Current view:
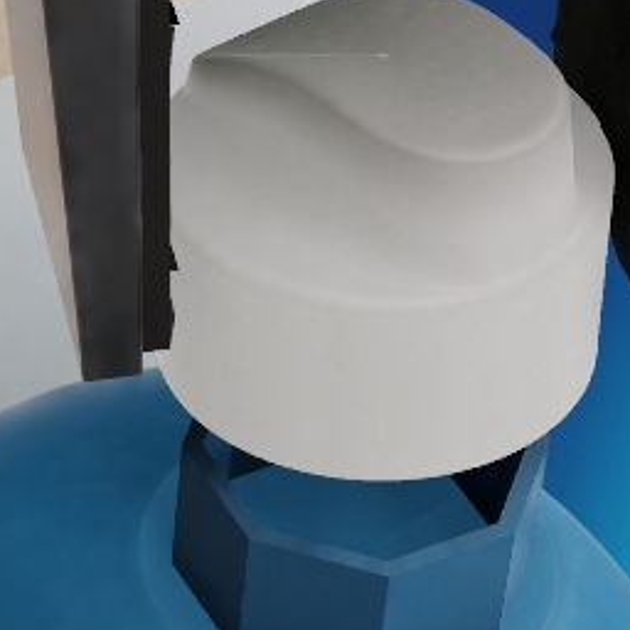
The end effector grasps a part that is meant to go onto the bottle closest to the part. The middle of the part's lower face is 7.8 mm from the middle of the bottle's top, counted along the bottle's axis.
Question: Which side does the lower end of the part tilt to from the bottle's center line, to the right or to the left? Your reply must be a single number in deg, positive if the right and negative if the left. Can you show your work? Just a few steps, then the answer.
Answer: Lower end at [376, 335]
20 mm back along its center line: [381, 107]
If it were straight, that would be at [403, 122]
The difference has a component of 23.7 px to the left
At about 14.74 px/mm, that's 23.7 / 14.74 = 1.6 mm
Its rear end leans asin(1.6 / 20) = 5° that way, so its lower end points to the right
So: 5
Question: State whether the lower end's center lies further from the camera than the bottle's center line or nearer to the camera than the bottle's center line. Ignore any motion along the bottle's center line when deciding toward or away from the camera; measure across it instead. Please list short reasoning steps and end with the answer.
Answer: Lower end at [376, 335], bottle at [367, 440]
Gap along the axis ≈ 7.8 mm
Pushed straight on, it lands at [366, 412]
Its miss has a component of 27.1 px further from the camera
Scale that way ≈ 9.71 px/mm
Offset = 27.1 / 9.71 = 2.8 mm
So: Further
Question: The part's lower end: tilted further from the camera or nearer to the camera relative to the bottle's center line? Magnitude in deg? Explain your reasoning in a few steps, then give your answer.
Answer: If it were straight, the part would be seen about 47° from end-on
It's seen about 51° from end-on
Its rear end leans 51 - 47 = 4° further from the camera, so its lower end points nearer to the camera
So: Nearer, 4°
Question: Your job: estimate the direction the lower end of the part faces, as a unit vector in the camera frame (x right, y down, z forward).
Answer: [-0.06, 0.74, 0.67]
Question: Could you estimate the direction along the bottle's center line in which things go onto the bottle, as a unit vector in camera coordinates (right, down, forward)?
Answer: [-0.14, 0.68, 0.72]
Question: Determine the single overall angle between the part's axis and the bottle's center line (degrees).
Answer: 6°
